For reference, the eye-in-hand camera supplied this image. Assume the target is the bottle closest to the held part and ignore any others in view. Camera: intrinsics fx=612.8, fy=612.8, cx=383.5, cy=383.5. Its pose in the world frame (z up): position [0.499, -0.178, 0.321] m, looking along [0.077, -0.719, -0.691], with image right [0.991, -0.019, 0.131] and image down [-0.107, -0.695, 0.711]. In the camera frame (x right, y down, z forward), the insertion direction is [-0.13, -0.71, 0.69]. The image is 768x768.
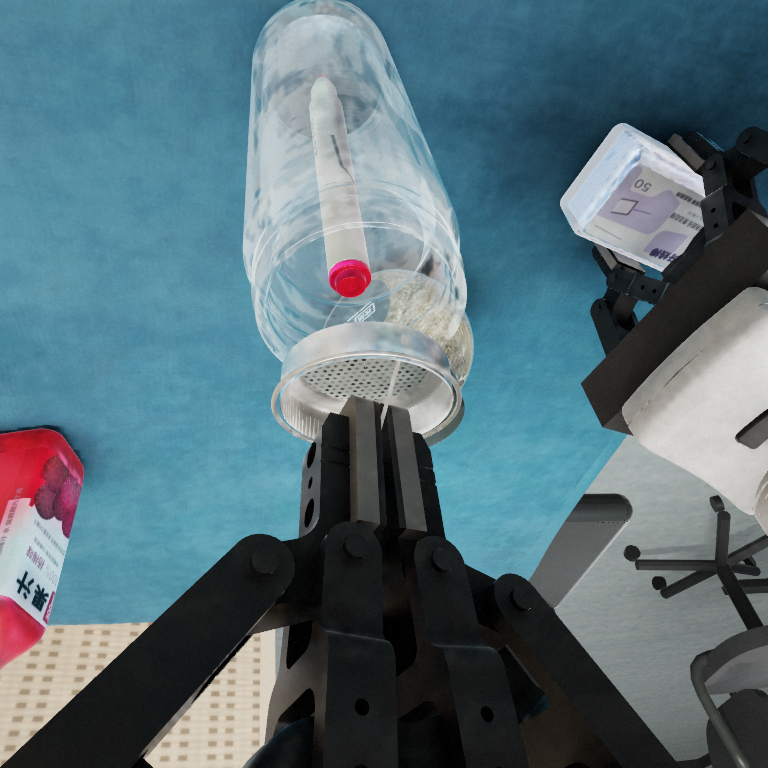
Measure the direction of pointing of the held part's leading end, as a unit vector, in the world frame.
[0.08, 0.20, -0.98]

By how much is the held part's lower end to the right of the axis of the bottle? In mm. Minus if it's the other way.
-1.8

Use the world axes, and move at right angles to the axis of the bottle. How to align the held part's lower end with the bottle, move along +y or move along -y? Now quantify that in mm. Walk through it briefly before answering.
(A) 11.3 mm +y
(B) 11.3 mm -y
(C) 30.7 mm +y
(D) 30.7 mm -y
Move right ≈ 1.8 mm, along [1.00, 0.08, 0.00]
Move to the far side ≈ -11.2 mm, along [0.08, -1.00, 0.00]
y: 1.8 × 0.08 + -11.2 × -1.0 = 11.3 mm
So: A

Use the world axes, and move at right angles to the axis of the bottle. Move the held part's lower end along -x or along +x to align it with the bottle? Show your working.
Move right ≈ 1.8 mm, along [1.00, 0.08, 0.00]
Move to the far side ≈ -11.2 mm, along [0.08, -1.00, 0.00]
x: 1.8 × 1.0 + -11.2 × 0.08 = 0.9 mm
So: +x

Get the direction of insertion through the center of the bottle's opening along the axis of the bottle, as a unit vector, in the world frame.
[0.00, 0.00, -1.00]

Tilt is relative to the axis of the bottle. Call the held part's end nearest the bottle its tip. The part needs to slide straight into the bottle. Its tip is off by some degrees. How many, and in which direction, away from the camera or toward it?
11 degrees, toward the camera.

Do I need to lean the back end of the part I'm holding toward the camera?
Yes.

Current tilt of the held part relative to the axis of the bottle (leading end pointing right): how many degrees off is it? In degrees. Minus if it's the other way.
6

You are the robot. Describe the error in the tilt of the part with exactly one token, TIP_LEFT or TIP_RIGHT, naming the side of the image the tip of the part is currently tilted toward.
TIP_RIGHT

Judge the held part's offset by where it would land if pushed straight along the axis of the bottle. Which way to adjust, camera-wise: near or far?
Near.

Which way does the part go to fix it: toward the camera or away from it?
Toward the camera, 11.2 mm.

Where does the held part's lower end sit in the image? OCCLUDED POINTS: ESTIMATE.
(365, 366)

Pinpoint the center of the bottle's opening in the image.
(363, 312)

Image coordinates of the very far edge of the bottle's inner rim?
(373, 379)

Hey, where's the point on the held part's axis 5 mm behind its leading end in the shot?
(366, 381)

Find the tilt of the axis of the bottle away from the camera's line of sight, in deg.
39 degrees

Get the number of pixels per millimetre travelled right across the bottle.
3.6

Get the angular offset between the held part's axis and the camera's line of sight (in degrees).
56 degrees

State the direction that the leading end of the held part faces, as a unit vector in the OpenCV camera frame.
[-0.05, -0.84, 0.54]

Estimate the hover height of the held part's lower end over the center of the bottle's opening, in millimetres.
9.9 mm

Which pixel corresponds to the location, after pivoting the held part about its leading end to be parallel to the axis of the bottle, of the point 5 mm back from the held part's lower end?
(367, 379)

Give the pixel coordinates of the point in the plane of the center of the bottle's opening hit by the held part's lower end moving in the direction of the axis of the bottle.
(361, 343)
